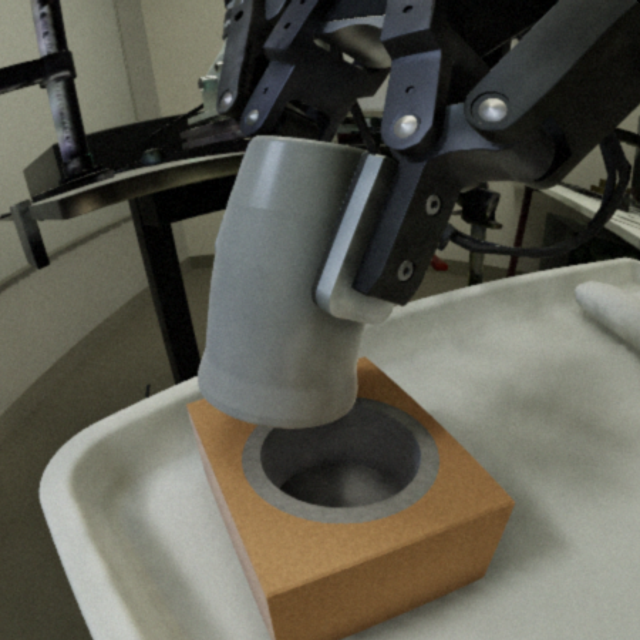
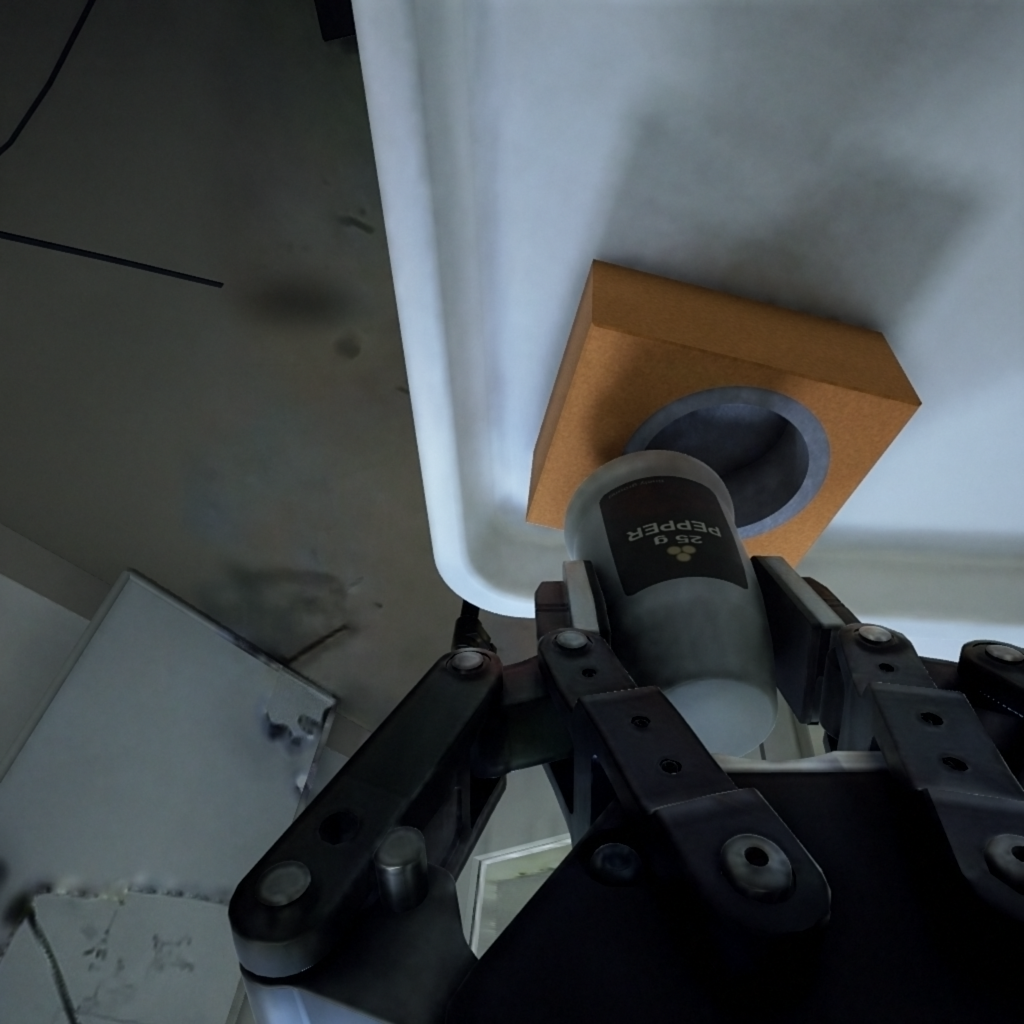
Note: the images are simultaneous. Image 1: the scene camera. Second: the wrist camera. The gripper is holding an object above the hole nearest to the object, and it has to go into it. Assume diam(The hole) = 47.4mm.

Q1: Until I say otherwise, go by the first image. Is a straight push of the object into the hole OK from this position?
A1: No. Tilt the object's tail end 12° left, pivoting on its leading end. Move the object 17 mm right and 13 mm to the near side. Then push it straight in.
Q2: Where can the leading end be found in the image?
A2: x=277, y=384
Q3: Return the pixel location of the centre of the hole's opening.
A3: x=340, y=449
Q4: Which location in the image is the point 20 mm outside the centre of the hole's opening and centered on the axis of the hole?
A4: x=340, y=391
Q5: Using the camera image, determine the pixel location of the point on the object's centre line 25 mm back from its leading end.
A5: x=287, y=306
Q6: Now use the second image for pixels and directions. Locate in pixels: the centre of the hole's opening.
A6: x=721, y=472
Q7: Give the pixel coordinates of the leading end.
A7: x=646, y=522
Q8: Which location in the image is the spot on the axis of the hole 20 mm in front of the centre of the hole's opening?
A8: x=730, y=521
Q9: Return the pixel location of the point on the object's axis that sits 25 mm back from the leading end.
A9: x=663, y=578
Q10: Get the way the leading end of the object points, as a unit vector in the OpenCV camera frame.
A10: [0.00, -0.55, 0.84]
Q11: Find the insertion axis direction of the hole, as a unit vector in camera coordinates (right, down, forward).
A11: [0.09, -0.69, 0.72]
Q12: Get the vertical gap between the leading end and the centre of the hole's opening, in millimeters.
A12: 15
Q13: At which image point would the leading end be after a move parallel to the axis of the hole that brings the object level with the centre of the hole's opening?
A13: x=644, y=486
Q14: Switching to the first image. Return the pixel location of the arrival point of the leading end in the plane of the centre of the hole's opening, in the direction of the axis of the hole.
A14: x=282, y=425
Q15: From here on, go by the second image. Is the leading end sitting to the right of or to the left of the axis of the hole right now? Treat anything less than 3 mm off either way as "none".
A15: Left
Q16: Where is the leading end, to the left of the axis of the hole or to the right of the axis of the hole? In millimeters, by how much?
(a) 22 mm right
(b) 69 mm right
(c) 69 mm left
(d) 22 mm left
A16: d
